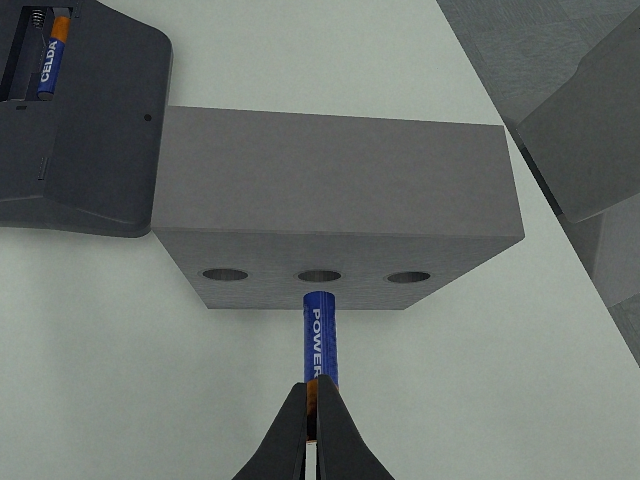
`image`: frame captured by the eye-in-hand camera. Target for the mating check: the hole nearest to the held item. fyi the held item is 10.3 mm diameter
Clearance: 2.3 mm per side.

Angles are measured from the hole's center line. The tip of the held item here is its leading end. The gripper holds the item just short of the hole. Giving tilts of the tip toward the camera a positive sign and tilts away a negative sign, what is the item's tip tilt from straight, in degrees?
-11°
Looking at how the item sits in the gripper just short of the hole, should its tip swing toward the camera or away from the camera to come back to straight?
Its tip should swing 11° toward the camera.
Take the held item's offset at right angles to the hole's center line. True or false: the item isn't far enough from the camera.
True
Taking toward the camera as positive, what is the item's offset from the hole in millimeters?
3.5 mm
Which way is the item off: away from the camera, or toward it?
toward
